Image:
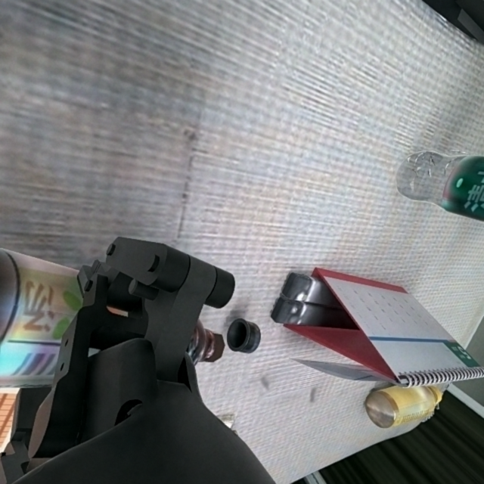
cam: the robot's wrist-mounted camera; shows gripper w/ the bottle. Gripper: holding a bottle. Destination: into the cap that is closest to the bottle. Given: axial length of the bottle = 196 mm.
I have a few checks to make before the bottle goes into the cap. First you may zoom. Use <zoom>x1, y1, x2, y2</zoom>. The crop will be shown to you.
<zoom>180, 310, 280, 410</zoom>
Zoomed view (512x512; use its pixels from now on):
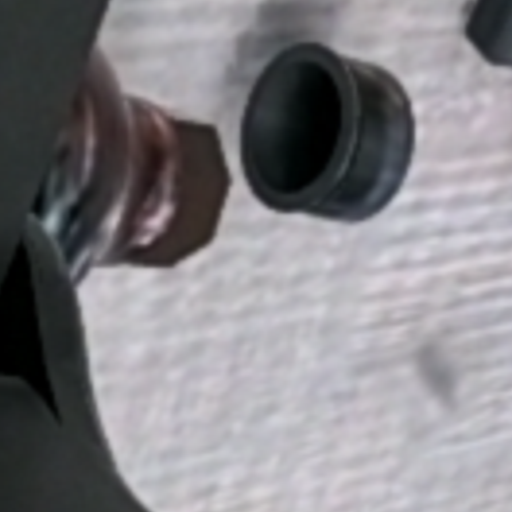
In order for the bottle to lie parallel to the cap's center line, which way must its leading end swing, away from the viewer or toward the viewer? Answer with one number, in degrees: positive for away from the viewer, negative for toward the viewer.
-9
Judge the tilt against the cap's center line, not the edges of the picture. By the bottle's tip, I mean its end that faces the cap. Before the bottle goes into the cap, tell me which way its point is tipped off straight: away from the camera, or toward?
Away
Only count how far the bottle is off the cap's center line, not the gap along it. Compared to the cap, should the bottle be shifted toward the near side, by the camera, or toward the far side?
Toward the far side, 9.6 mm.
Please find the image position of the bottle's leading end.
(173, 187)
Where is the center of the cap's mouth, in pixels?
(295, 125)
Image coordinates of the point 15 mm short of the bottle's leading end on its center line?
(110, 178)
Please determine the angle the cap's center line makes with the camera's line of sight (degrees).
48
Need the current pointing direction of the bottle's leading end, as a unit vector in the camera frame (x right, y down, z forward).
[0.60, 0.35, 0.72]
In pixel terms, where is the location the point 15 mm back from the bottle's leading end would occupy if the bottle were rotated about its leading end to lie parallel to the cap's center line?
(102, 171)
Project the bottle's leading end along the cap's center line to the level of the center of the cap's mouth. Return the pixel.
(311, 217)
